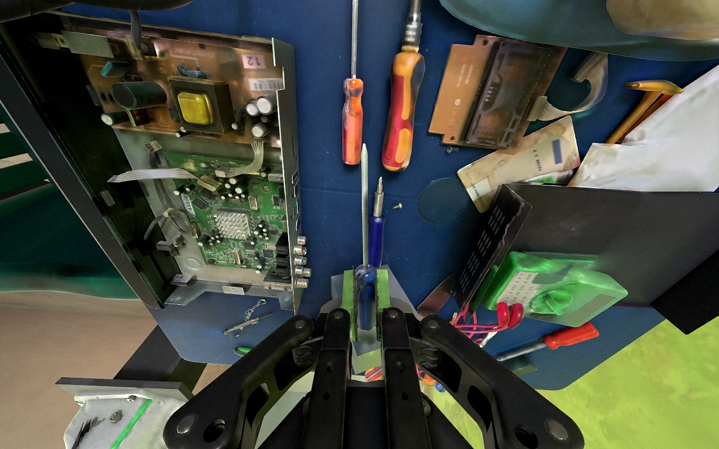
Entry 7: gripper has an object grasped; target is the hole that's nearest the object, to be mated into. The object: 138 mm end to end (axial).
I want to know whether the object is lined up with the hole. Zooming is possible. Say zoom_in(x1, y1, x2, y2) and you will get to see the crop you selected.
zoom_in(320, 250, 440, 370)
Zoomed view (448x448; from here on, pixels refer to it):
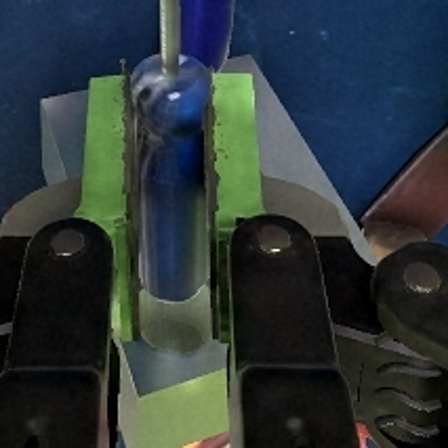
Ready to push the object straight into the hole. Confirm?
No. Swing the object's back end 5° right, pivoting on its leading end. Shift the object 1.5 mm right and 3.1 mm to the far side. Then push it straight in.
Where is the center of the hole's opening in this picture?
(175, 311)
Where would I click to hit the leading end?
(173, 276)
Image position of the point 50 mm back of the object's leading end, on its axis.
(171, 110)
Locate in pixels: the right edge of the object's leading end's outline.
(206, 280)
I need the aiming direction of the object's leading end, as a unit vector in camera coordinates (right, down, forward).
[0.02, 0.84, 0.55]
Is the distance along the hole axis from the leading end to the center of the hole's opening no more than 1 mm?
no
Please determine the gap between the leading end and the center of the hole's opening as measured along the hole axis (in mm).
18.3 mm
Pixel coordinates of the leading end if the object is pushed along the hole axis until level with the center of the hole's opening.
(167, 323)
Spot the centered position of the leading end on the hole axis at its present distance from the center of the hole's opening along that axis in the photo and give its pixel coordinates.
(181, 264)
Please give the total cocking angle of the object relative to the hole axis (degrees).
5°
